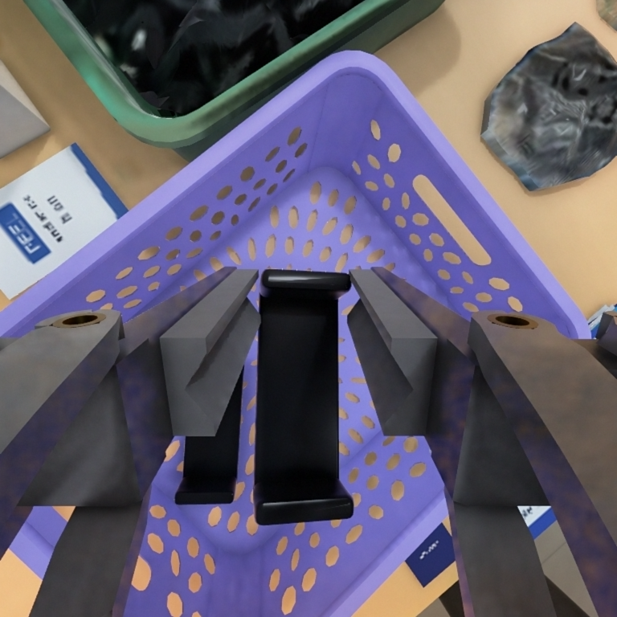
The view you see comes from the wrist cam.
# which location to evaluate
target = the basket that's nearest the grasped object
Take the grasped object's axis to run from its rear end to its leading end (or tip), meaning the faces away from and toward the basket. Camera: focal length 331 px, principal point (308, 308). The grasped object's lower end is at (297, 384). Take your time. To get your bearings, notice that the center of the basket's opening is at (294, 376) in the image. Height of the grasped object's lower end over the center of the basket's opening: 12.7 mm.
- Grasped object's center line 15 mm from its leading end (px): (303, 387)
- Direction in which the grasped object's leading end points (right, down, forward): [-0.18, 0.14, 0.97]
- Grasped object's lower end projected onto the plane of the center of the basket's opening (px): (293, 377)

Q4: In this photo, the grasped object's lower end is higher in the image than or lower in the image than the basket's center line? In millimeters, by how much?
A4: 0 mm

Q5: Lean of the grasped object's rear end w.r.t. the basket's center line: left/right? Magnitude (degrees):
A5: 2.4 degrees right

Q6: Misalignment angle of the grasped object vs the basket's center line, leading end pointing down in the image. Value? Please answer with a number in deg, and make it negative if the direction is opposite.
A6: 7.8
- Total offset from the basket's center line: 1 mm
